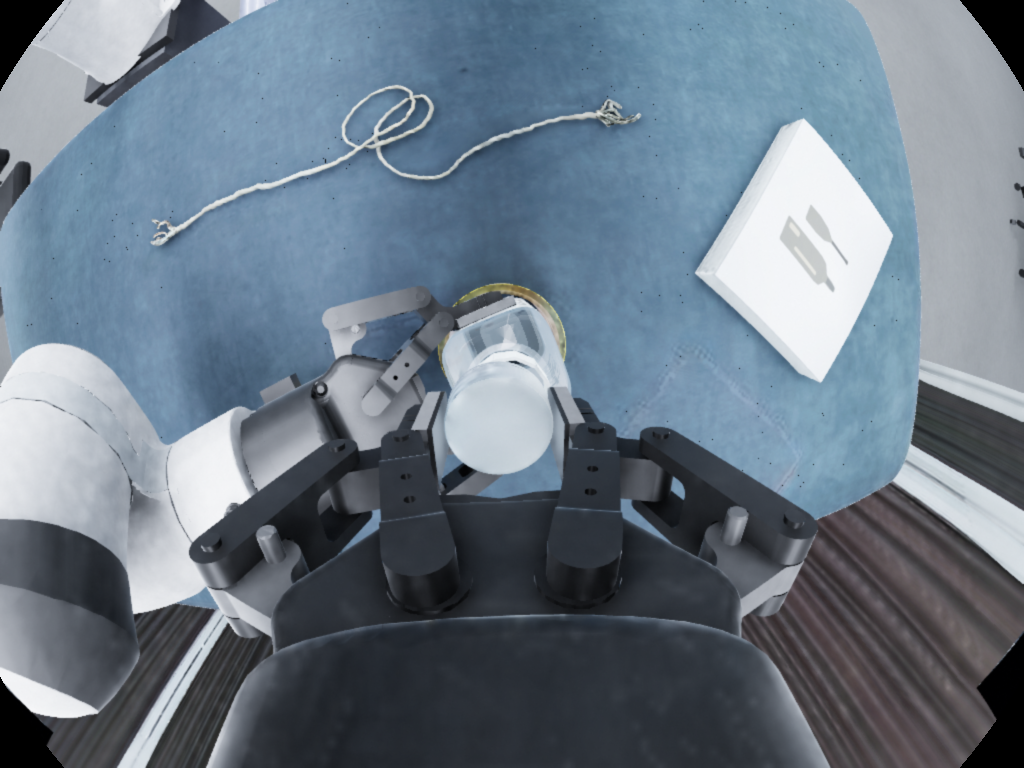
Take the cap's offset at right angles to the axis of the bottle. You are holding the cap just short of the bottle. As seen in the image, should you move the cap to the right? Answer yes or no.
Yes
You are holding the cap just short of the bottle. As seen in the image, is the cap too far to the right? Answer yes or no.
No
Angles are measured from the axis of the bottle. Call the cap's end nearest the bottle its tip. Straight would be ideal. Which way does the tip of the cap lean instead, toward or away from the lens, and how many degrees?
Toward the lens, 5°
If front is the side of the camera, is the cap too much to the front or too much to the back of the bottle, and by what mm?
Too much to the back, 3.3 mm.
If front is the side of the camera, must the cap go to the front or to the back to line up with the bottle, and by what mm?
To the front, 3.3 mm.
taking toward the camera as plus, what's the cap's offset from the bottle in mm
-3.3 mm
